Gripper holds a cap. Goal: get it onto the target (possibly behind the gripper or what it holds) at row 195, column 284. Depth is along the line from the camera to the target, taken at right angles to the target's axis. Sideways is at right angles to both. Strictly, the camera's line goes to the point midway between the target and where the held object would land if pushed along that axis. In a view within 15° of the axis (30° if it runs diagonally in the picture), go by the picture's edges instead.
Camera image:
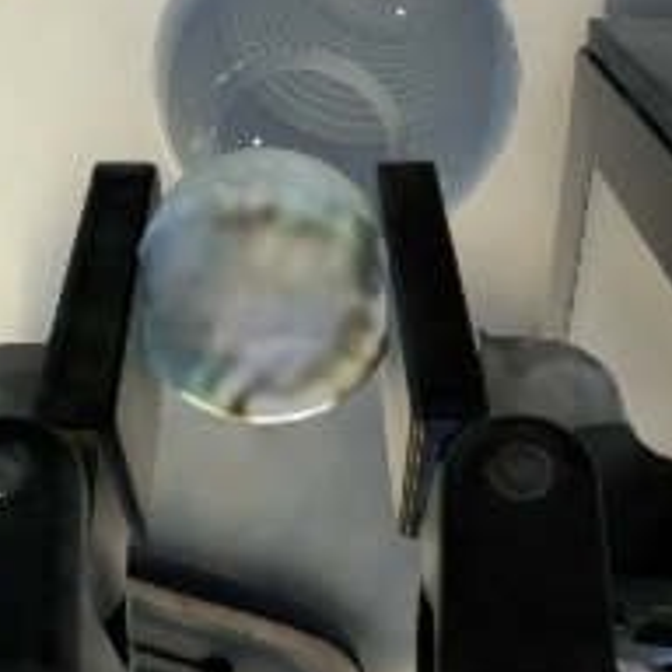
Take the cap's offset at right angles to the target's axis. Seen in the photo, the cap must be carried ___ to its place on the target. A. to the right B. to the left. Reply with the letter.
B
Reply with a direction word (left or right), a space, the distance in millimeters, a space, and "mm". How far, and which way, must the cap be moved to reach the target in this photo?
left 1 mm
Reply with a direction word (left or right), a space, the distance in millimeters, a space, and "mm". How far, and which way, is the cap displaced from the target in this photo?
right 1 mm
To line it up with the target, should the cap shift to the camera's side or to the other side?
the camera's side
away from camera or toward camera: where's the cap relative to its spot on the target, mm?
away from camera, 2 mm
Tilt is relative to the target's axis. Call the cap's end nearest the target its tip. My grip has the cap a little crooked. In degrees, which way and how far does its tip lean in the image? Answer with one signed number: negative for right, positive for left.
6.4°
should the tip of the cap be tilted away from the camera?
no
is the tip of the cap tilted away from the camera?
yes
